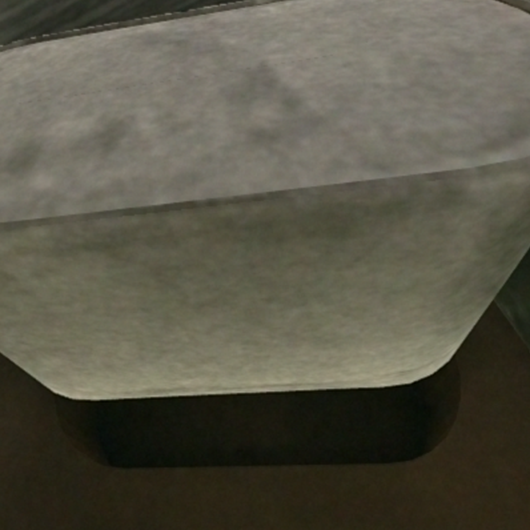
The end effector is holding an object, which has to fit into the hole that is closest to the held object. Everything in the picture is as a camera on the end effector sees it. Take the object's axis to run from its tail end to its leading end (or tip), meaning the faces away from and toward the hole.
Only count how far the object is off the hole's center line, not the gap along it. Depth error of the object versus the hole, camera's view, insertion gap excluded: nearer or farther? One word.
farther
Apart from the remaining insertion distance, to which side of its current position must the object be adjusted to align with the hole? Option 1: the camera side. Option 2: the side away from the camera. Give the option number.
1
